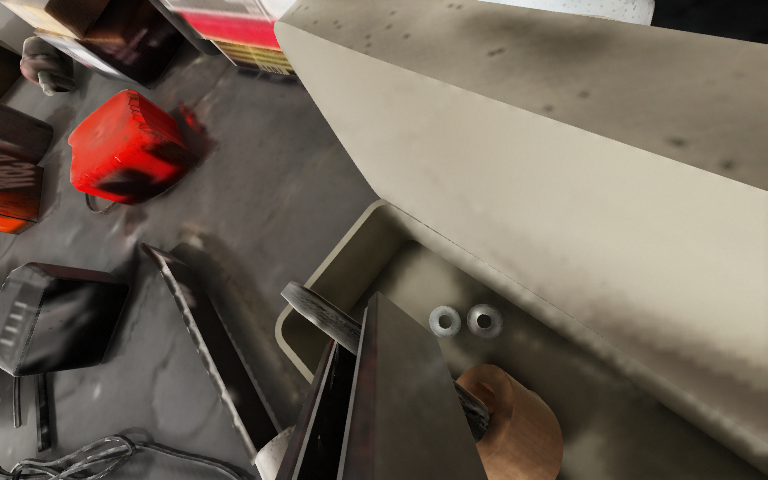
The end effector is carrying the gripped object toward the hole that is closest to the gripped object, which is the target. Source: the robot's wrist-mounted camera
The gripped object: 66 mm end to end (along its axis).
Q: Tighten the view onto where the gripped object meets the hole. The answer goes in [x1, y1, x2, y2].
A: [390, 300, 570, 480]
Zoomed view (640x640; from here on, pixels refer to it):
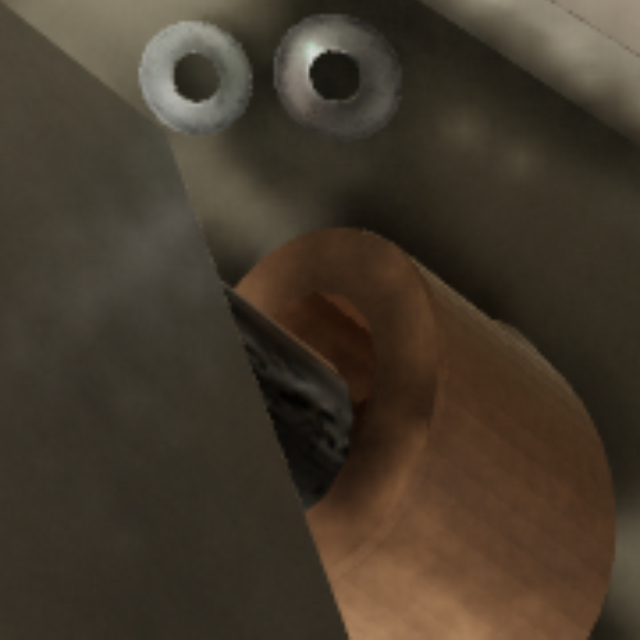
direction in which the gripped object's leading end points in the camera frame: [0.77, 0.62, 0.12]
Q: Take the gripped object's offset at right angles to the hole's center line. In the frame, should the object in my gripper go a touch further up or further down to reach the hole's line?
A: up
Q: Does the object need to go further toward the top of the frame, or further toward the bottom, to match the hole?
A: Further toward the top
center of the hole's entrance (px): (296,385)
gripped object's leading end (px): (289,437)
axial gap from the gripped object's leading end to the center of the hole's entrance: 2.3 mm
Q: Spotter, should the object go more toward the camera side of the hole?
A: No
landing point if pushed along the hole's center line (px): (310,452)
